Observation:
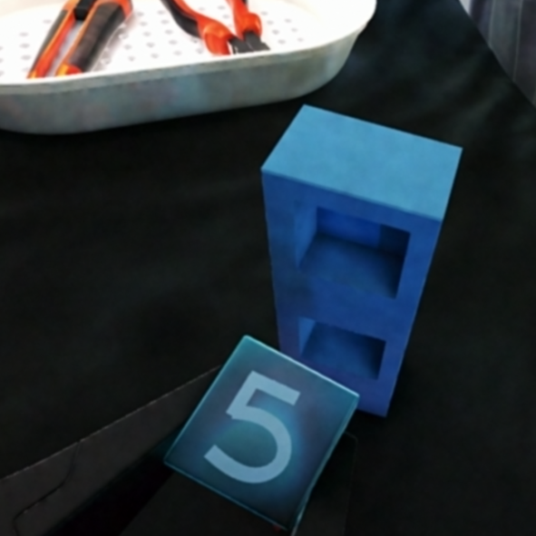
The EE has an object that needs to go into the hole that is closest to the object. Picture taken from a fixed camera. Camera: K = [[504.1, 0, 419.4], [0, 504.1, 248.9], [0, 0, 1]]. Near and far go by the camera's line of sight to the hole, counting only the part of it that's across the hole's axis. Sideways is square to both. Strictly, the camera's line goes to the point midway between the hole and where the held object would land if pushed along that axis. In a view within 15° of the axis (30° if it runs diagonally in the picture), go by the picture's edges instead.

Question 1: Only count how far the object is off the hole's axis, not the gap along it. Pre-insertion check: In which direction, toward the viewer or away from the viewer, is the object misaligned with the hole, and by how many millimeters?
Away from the viewer, 6.5 mm
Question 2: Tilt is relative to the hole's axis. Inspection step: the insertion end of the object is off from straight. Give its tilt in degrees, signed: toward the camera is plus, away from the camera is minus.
18°
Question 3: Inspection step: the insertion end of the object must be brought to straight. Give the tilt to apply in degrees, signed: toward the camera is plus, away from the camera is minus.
-18°
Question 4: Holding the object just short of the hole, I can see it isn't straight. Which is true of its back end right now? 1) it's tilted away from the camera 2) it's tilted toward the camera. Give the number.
1
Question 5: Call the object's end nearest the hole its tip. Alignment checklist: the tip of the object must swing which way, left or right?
left
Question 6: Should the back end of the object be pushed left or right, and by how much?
Right, 8°
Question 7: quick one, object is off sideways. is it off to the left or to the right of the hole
to the right
